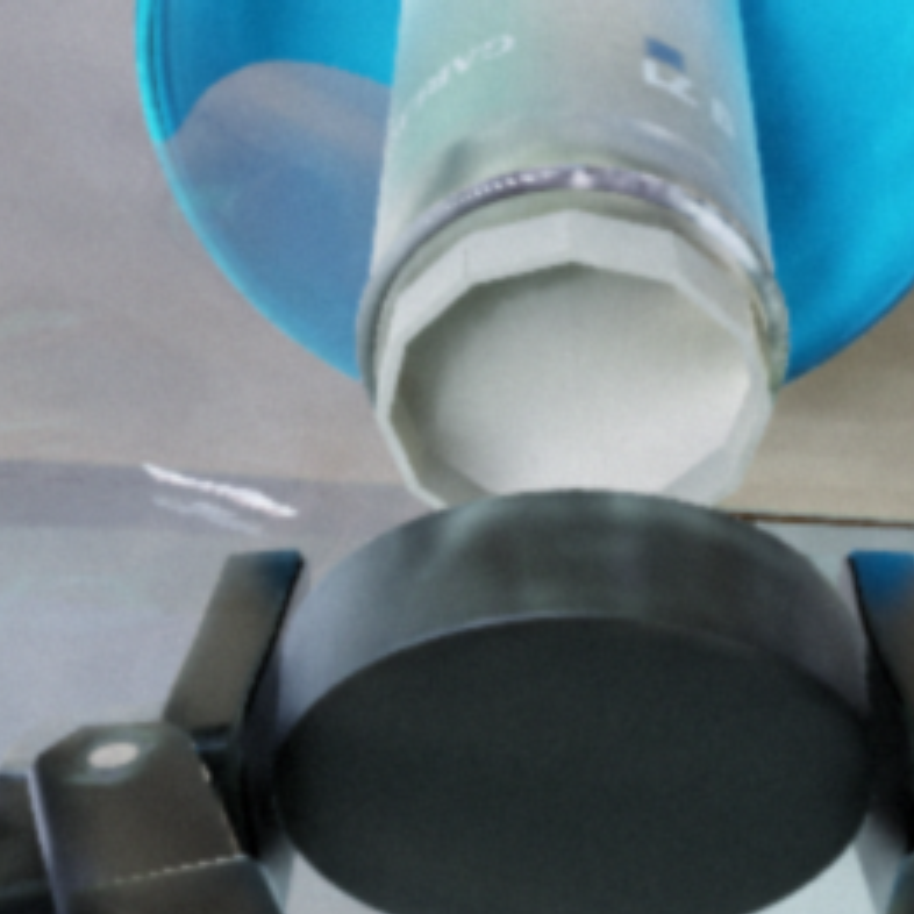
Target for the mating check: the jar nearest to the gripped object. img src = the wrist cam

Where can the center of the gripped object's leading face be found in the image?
[573, 686]

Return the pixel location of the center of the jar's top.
[573, 416]

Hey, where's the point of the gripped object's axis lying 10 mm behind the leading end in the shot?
[575, 782]

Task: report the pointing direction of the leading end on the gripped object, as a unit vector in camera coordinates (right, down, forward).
[-0.03, -0.79, 0.61]

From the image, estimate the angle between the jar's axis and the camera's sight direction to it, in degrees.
40°

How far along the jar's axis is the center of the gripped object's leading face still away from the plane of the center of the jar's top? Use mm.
52.7 mm

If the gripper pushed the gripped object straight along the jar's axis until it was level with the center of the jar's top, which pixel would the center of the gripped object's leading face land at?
[570, 312]

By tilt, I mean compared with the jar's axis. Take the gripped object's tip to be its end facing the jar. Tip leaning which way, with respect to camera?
Toward the camera.

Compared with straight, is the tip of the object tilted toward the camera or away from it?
The tip is tilted 4° toward the camera.

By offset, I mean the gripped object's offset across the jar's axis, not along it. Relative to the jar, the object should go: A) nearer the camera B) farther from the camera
B

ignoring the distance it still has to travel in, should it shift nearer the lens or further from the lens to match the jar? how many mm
further from the lens, 14.2 mm

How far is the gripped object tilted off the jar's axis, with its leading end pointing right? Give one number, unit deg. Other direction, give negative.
0
